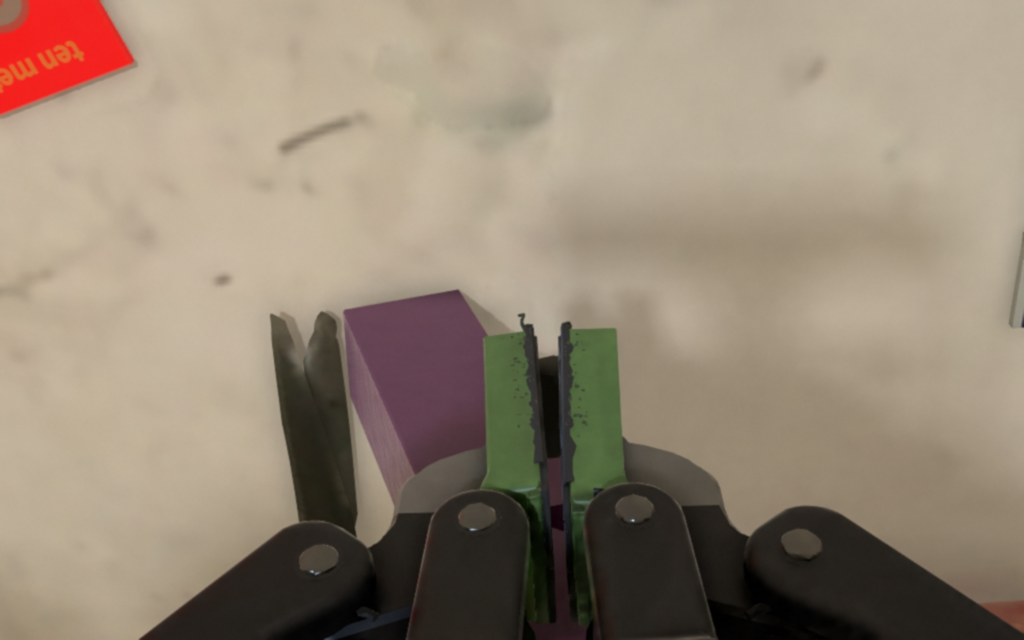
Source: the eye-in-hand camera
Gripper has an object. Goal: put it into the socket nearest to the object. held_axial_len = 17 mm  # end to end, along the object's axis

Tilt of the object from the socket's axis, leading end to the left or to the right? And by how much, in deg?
0°

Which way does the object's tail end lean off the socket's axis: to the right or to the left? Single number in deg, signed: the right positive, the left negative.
0

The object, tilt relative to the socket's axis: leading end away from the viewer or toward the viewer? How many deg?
7° toward

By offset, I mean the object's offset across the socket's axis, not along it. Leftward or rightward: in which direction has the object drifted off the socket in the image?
Leftward

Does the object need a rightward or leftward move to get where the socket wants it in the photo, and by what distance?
Rightward, 3 mm

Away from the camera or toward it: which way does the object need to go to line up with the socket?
away
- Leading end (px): [550, 452]
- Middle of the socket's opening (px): [563, 517]
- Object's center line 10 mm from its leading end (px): [552, 400]
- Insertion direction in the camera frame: [-0.02, 0.84, 0.54]
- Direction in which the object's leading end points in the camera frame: [-0.02, 0.90, 0.44]
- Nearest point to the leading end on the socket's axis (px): [567, 447]
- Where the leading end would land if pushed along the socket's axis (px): [546, 523]
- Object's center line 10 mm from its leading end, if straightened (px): [552, 404]
